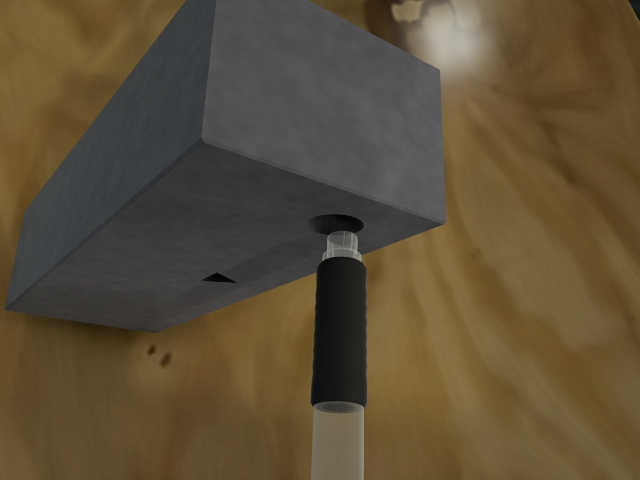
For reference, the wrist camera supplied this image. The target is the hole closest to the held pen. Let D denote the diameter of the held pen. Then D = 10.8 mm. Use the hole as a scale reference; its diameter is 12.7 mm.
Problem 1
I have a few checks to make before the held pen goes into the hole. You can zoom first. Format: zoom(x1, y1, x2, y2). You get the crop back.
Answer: zoom(180, 160, 470, 450)
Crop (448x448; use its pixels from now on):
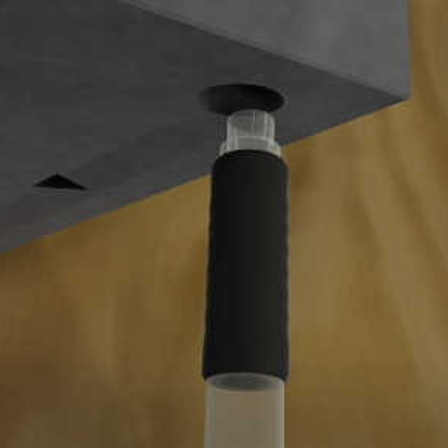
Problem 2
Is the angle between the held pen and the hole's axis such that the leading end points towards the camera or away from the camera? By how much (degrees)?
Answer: 8.2° away
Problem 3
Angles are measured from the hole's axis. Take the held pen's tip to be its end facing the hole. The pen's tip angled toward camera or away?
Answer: away
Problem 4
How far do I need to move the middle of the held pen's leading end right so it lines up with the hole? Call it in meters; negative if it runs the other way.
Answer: -0.0017
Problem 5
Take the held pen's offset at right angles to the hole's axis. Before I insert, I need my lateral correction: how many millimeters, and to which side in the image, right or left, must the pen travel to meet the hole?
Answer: 1.7 mm, left
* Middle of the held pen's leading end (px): (250, 120)
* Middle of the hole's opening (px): (239, 100)
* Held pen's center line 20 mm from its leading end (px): (248, 253)
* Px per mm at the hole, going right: 7.0
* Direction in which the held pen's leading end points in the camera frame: [0.04, -0.88, 0.47]
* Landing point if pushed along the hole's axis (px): (251, 101)
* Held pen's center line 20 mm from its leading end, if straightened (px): (247, 259)
